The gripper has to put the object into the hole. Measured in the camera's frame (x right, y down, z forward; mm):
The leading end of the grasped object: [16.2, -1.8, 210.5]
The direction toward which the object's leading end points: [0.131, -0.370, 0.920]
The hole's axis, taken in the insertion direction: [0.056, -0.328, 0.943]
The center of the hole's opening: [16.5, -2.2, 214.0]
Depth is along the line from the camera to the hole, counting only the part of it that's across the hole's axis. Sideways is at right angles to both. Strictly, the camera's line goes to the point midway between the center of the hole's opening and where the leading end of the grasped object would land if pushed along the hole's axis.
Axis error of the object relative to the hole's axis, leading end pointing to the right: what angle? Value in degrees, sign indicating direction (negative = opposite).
5
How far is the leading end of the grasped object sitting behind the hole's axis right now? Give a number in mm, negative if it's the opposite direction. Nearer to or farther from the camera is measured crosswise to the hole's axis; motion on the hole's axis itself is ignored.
-0.8
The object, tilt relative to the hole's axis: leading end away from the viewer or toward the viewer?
Toward
